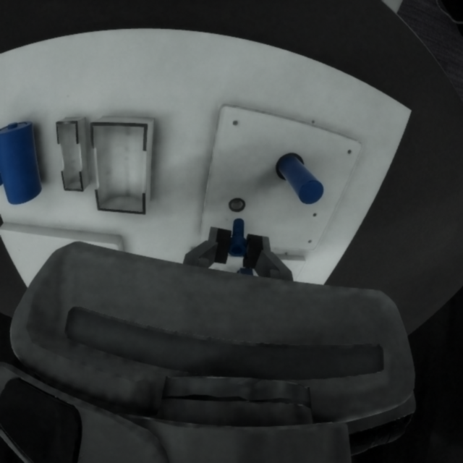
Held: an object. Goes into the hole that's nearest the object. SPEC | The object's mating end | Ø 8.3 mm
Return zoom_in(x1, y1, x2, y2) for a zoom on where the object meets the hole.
zoom_in(180, 170, 280, 270)
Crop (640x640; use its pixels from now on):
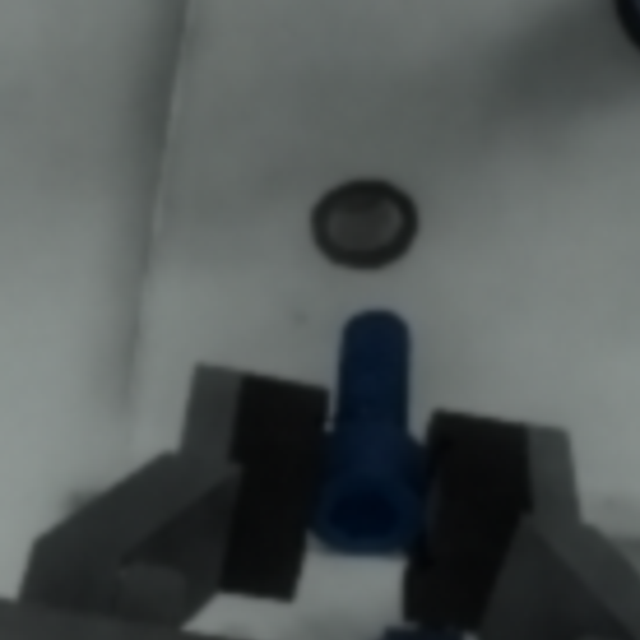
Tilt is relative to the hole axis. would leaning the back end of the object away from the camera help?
no
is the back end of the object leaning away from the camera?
yes
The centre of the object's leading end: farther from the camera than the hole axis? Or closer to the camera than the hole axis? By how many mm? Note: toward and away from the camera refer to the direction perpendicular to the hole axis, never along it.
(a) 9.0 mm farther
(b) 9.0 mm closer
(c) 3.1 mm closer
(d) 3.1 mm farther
a
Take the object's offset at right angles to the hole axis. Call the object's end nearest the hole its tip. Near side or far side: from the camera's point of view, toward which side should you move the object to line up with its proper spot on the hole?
Near side
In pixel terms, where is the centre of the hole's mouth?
(364, 225)
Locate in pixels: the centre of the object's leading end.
(376, 336)
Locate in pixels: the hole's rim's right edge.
(401, 217)
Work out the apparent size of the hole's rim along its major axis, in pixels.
74 px
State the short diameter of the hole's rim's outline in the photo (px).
61 px
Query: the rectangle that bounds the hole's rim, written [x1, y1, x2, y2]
[328, 193, 401, 256]
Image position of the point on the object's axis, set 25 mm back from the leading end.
(367, 493)
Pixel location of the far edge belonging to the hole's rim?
(371, 255)
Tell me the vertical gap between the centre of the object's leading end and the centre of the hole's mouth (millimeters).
10.1 mm
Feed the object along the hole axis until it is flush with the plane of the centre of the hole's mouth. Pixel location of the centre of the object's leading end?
(366, 288)
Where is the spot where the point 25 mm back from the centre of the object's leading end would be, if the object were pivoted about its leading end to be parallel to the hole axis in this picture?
(405, 476)
